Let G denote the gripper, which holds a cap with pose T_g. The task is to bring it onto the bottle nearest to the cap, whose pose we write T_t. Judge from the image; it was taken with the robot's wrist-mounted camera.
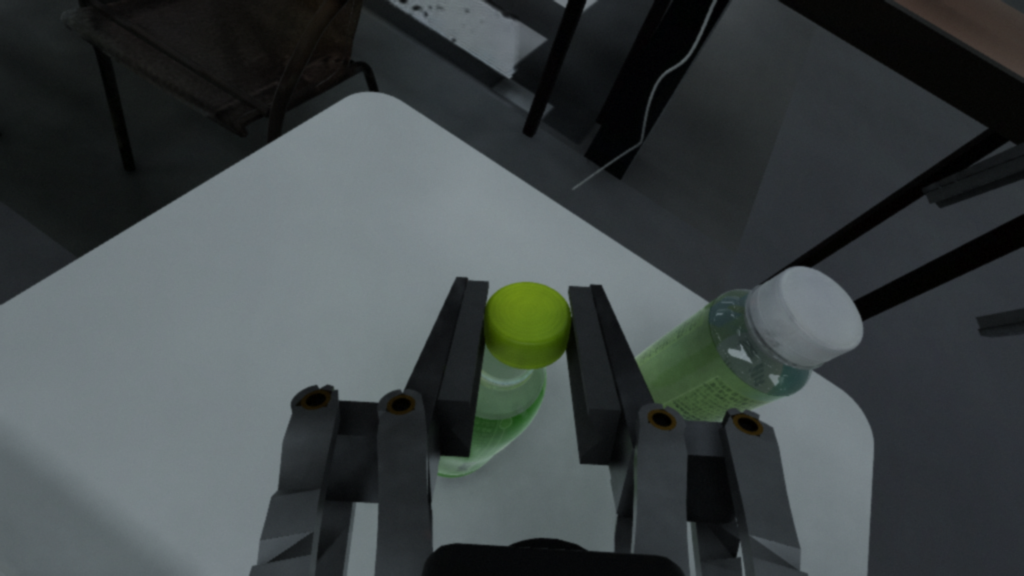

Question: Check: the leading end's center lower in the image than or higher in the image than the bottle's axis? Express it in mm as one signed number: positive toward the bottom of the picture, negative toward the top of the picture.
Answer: 4.6
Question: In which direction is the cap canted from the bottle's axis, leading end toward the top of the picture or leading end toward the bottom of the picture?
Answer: down
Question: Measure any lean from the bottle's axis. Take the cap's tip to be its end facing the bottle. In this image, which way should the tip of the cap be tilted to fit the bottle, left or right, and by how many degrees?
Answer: Left, 13.3 degrees
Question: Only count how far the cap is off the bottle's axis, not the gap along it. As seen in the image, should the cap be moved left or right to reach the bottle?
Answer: Left
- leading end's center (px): [526, 334]
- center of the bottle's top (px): [510, 337]
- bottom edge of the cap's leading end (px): [527, 369]
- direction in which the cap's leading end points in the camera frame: [-0.03, 0.71, 0.70]
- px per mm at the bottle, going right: 2.5
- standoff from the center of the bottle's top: 14.3 mm
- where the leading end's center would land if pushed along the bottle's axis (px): [515, 349]
